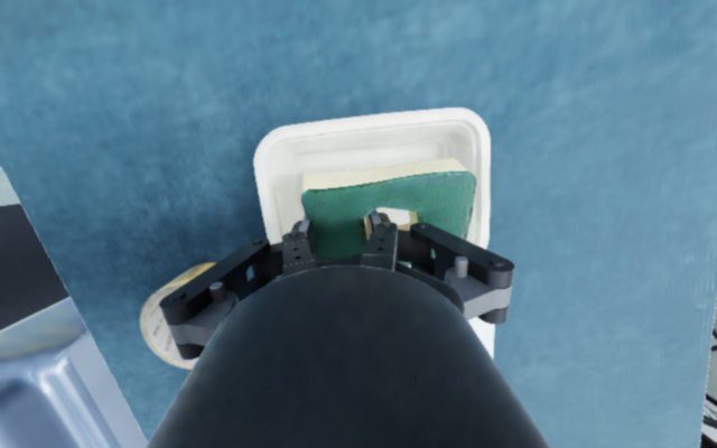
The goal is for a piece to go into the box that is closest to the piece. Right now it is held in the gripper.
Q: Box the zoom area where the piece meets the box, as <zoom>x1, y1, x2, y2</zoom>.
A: <zoom>120, 0, 550, 430</zoom>
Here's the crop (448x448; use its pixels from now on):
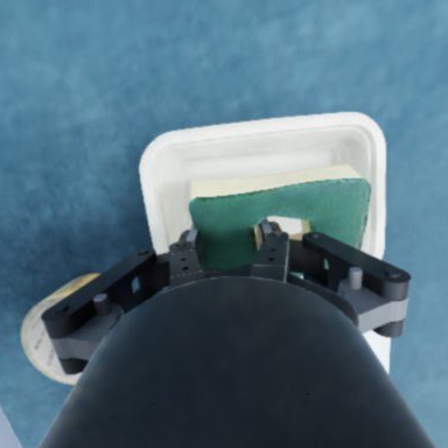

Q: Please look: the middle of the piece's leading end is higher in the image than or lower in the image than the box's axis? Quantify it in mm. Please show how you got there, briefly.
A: Leading end at (271, 219), box at (267, 208)
Gap along the axis ≈ 12.6 mm
Pushed straight in, it lands at (270, 216)
Its miss has a component of 7.7 px down in the image
Scale that way ≈ 1.28 px/mm
Offset = 7.7 / 1.28 = 6.0 mm
Final answer: lower, 6.0 mm

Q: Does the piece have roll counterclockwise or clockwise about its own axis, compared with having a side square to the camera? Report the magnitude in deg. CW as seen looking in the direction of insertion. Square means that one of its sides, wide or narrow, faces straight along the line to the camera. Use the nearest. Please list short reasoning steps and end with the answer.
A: Across its leading end, its midline runs from (195, 227) to (346, 211)
Square to the camera, that would run from (200, 241) to (346, 196)
So it's rolled about 13° clockwise
Final answer: clockwise, 13 degrees

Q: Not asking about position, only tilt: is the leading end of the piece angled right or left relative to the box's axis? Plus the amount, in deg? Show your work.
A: Leading end at (271, 219)
10 mm back along its center line: (273, 226)
If it were straight, that would be at (273, 221)
The difference has a component of 0.9 px right
At about 1.43 px/mm, that's 0.9 / 1.43 = 0.6 mm
Its back end leans asin(0.6 / 10) = 3° that way, so its leading end points left
Final answer: left, 3 degrees

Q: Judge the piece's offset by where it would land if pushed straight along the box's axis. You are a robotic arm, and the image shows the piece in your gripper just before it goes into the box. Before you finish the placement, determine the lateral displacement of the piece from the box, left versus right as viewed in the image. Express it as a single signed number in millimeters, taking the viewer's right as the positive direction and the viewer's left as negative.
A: +1.9 mm

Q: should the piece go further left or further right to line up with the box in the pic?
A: further left

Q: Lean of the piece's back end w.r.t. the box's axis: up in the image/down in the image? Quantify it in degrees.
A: down, 19 degrees
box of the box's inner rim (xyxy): [145, 121, 377, 285]
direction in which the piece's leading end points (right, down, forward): [-0.08, -0.54, 0.84]
